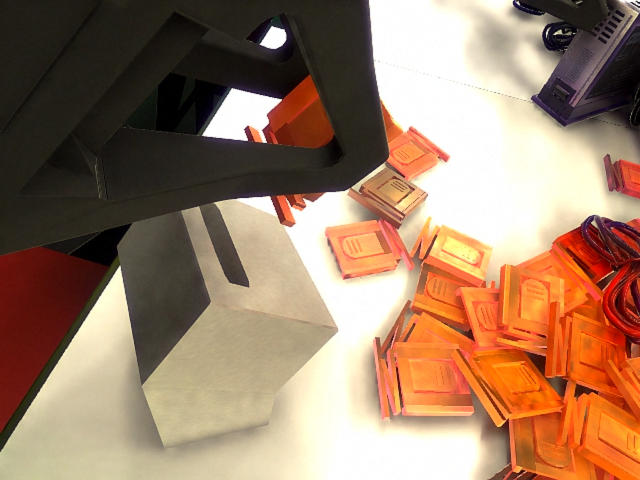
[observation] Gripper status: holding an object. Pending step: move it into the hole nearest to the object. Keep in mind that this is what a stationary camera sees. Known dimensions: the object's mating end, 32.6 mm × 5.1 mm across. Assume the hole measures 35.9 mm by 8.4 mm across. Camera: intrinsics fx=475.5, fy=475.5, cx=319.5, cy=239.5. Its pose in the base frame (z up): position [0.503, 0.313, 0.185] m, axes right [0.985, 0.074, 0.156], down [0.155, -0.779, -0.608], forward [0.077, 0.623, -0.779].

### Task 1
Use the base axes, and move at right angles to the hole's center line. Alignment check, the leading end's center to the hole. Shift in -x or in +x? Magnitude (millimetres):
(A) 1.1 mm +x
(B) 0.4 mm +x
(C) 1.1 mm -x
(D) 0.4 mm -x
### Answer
A

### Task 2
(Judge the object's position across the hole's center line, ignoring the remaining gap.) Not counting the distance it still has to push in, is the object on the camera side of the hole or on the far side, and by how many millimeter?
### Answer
On the camera side, 1.1 mm.

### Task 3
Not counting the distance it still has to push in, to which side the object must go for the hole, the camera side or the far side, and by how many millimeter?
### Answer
To the far side, 1.1 mm.

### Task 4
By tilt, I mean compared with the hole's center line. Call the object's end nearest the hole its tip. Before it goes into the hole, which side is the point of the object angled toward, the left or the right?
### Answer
It's angled toward the left.

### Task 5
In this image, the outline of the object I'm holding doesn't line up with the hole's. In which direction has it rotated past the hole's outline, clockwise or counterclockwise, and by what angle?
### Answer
Counterclockwise, 8°.

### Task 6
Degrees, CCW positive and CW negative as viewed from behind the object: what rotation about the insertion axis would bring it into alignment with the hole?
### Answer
-8°

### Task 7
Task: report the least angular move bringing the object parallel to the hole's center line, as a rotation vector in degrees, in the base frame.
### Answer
[-6, -7, 7]

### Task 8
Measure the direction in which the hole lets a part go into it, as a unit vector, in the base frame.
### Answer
[-0.48, -0.38, -0.79]

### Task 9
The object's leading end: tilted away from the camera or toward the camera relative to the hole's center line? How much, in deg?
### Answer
Away, 6°

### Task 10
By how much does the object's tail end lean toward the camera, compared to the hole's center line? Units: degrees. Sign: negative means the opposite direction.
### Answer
6

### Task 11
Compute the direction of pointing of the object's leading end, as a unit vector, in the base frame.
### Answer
[-0.61, -0.23, -0.76]
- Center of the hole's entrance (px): (221, 239)
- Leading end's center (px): (266, 176)
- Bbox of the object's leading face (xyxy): [243, 129, 290, 227]
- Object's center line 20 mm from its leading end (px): (322, 128)
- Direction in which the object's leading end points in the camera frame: [-0.74, 0.54, 0.40]
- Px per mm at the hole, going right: 3.6
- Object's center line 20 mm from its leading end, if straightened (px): (312, 116)
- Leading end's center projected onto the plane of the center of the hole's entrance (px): (217, 238)
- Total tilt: 12°
